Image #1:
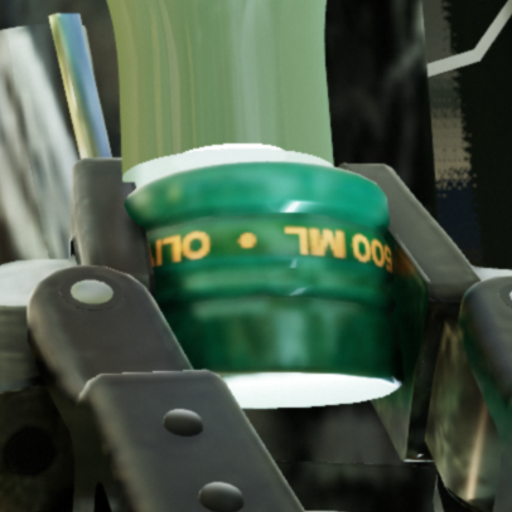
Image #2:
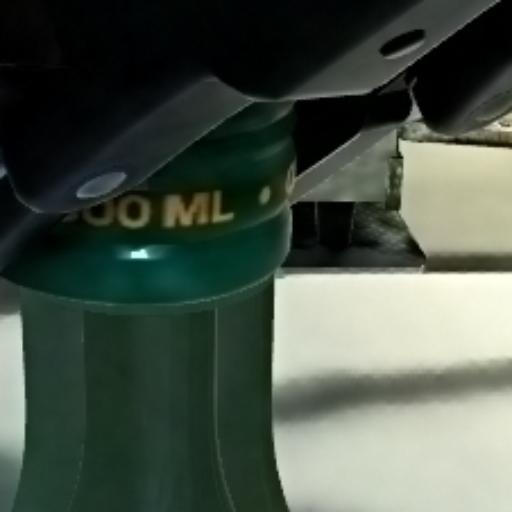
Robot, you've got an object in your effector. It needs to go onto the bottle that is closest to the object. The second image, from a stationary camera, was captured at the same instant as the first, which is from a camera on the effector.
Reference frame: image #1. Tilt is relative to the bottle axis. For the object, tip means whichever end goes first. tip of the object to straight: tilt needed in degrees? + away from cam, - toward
-3°

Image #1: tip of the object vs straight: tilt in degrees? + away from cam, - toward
+3°

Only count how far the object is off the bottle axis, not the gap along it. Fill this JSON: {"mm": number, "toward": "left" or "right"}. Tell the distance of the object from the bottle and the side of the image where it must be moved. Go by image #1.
{"mm": 2.7, "toward": "left"}

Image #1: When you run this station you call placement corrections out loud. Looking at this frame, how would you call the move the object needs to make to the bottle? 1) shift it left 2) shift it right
1
